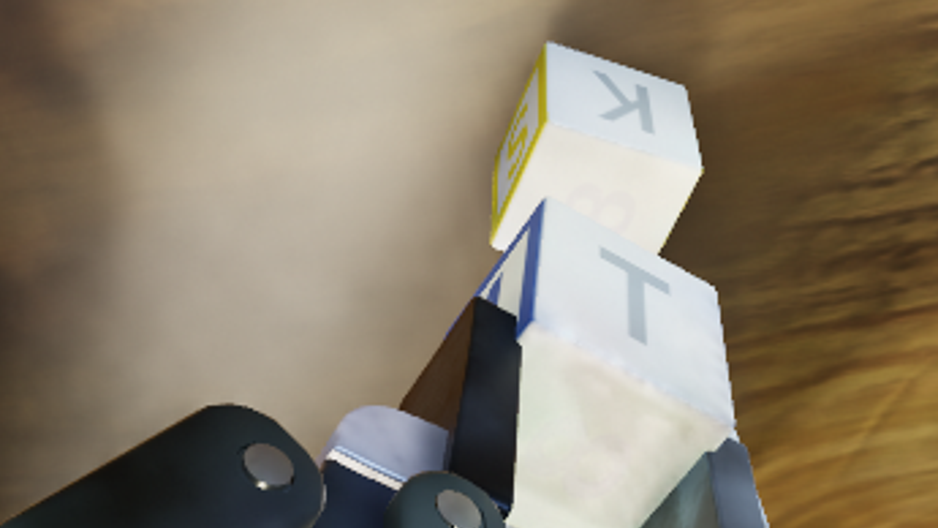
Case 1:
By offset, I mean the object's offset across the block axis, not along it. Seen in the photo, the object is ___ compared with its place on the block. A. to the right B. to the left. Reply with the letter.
B

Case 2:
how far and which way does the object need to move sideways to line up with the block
3.8 mm right

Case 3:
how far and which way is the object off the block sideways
3.8 mm left

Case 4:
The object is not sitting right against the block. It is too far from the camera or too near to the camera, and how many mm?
Too near to the camera, by 7.3 mm.

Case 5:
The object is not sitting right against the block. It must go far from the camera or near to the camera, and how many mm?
Far from the camera, by 7.3 mm.

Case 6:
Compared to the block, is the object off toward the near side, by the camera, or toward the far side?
Toward the near side, 7.3 mm.

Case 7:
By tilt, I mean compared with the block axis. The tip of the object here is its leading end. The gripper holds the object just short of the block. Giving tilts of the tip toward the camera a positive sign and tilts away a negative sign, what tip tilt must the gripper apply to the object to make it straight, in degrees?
+7°

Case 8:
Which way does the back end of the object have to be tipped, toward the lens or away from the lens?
Away from the lens

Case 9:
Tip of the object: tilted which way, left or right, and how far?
3° to the right

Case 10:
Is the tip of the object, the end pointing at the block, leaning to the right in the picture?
Yes

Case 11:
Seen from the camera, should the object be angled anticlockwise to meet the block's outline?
Yes

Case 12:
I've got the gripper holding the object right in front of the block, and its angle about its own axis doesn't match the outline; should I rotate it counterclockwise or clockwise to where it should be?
Rotate it 10° counterclockwise.
